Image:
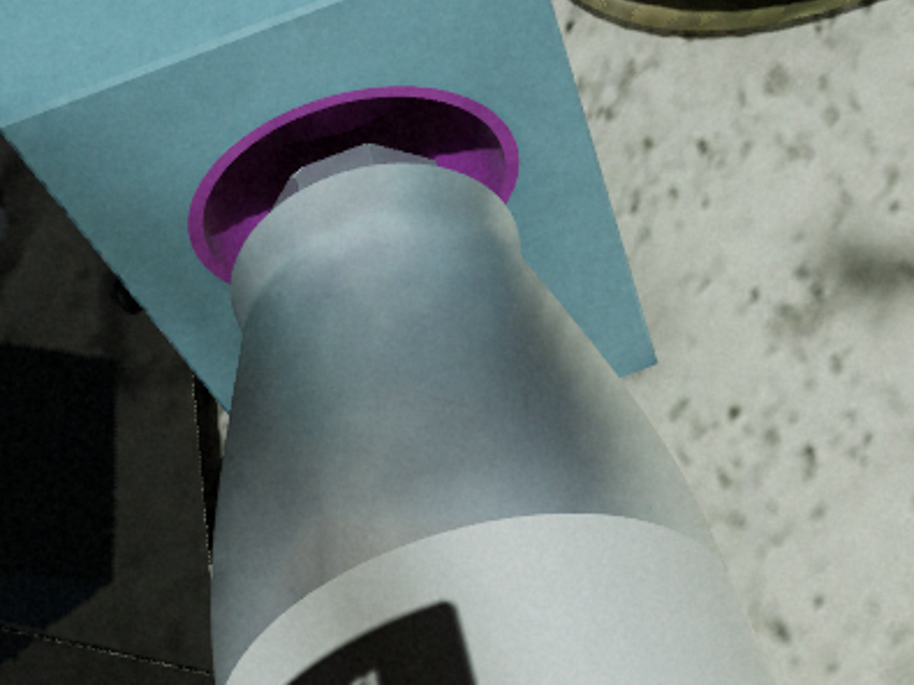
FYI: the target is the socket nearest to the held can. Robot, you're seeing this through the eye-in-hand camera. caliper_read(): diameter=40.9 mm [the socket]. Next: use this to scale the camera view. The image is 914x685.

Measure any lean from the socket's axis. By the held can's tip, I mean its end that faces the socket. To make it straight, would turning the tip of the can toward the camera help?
Yes
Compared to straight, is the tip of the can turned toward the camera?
No
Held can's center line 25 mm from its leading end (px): [399, 363]
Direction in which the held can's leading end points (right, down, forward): [-0.22, -0.64, 0.74]
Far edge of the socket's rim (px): [380, 282]
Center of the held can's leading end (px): [360, 217]
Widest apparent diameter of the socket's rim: 311 px
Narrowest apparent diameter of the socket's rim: 181 px
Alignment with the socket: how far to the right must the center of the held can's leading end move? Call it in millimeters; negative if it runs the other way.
0.1
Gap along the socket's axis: 5.7 mm
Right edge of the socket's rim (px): [505, 157]
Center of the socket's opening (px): [356, 200]
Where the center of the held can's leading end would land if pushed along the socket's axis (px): [350, 182]
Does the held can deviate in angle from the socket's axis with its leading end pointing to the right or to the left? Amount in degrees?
0.8 deg right
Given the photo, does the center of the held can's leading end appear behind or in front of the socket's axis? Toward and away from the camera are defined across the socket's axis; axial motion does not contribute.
In front
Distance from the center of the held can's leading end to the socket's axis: 4.2 mm
